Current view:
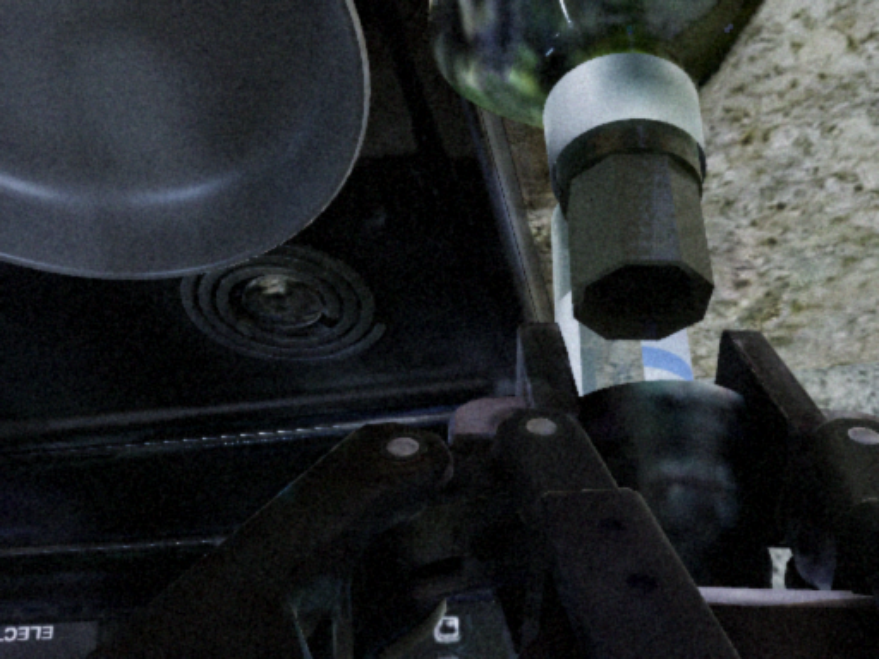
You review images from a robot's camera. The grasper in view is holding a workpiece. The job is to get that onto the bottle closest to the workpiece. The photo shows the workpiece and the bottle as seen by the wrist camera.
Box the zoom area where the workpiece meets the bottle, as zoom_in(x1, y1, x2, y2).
zoom_in(389, 169, 879, 659)
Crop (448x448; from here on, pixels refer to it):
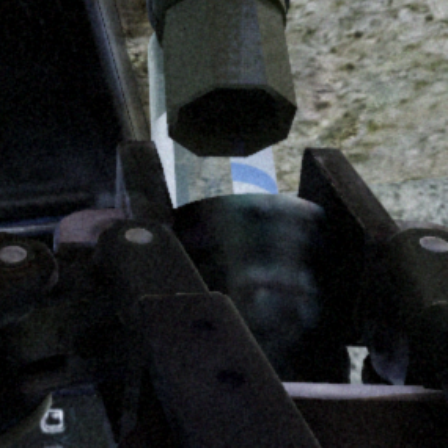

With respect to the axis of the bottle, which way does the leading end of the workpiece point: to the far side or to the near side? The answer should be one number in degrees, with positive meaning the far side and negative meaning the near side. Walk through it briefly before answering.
Leading end at (241, 227)
10 mm back along its center line: (245, 280)
If it were straight, that would be at (246, 277)
The difference has a component of 3.6 px to the far side
At about 2.61 px/mm, that's 3.6 / 2.61 = 1.4 mm
Its rear end leans asin(1.4 / 10) = 8° that way, so its leading end points to the near side
So: -8
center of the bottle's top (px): (230, 122)
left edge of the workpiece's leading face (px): (155, 233)
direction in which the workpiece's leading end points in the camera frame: [0.02, -0.89, 0.46]
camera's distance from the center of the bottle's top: 17.4 cm
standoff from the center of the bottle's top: 23.9 mm
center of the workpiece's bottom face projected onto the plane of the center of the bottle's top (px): (229, 122)
